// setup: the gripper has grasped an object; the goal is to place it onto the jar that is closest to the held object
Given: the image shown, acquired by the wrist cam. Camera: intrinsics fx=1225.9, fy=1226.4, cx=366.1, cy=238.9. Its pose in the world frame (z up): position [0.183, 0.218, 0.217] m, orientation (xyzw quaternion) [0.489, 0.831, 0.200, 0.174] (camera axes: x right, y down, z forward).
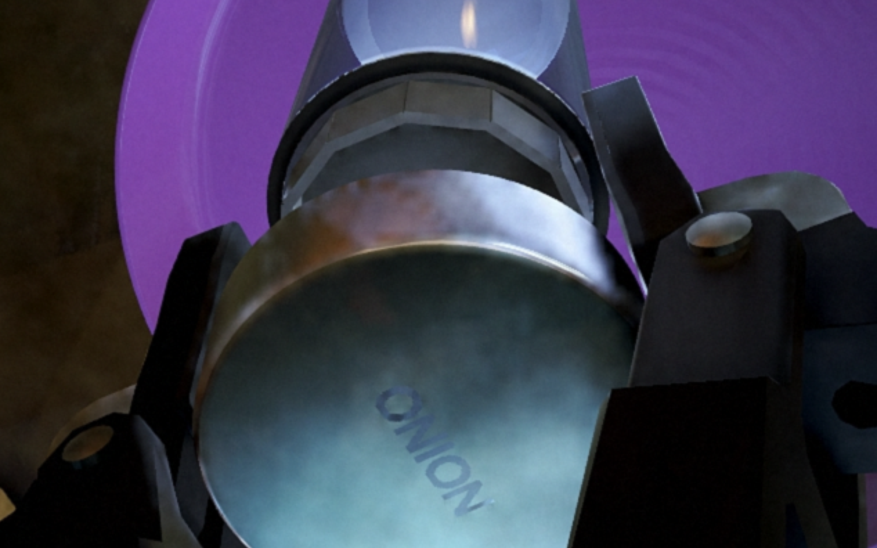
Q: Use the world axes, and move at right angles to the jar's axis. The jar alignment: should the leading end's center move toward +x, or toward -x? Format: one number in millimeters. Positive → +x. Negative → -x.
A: 3.6
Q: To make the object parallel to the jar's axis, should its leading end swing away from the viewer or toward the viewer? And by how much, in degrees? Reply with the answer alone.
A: 1° toward
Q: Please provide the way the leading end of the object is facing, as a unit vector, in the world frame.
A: [0.04, -0.06, -1.00]
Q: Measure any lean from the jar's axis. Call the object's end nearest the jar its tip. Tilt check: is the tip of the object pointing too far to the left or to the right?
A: left
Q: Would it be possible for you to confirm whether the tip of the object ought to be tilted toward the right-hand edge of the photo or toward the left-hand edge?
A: It ought to be tilted toward the right-hand edge.
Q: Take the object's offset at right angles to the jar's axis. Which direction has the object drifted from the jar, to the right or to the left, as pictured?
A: It has drifted to the right.
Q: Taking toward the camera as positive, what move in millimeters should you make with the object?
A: -3.6 mm
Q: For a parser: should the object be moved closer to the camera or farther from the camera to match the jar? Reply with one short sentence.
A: It should be moved farther from the camera.
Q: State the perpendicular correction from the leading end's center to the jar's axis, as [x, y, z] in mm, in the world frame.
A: [3.6, 0.7, 0.0]
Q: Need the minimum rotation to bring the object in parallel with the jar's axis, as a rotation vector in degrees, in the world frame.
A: [3, 2, 0]
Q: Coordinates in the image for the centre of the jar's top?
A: (431, 254)
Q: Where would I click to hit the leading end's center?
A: (430, 366)
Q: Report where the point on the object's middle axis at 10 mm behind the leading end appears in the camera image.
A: (432, 430)
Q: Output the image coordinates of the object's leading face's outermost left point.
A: (209, 354)
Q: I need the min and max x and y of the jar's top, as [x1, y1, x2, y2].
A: [278, 112, 590, 381]
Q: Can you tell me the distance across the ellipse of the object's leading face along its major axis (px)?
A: 443
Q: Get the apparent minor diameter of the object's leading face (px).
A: 362
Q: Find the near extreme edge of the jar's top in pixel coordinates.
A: (444, 111)
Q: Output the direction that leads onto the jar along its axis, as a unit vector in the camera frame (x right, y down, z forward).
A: [0.09, -0.50, 0.86]
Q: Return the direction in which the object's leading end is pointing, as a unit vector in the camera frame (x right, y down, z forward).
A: [0.02, -0.49, 0.87]
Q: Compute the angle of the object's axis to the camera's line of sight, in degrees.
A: 36
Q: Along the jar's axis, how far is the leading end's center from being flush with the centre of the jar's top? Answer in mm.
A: 27.1 mm
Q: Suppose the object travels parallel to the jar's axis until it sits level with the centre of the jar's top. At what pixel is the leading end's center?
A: (441, 229)
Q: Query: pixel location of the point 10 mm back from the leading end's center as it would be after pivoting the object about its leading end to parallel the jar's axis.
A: (424, 431)
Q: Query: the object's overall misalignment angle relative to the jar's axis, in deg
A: 4
